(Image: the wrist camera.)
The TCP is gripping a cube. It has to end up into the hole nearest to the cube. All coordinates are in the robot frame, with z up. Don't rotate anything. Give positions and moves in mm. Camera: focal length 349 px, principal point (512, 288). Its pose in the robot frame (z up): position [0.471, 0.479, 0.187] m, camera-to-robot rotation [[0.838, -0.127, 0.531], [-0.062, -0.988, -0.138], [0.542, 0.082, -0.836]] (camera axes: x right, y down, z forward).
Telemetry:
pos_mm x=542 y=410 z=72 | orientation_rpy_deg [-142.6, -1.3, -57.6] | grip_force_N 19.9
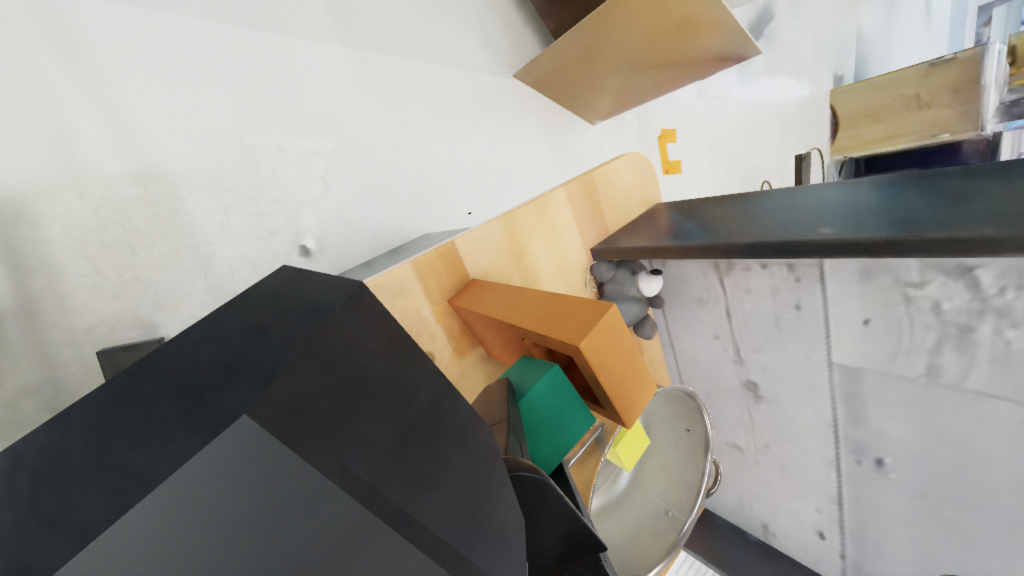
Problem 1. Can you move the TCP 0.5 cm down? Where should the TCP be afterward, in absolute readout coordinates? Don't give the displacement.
x=542 y=410 z=67
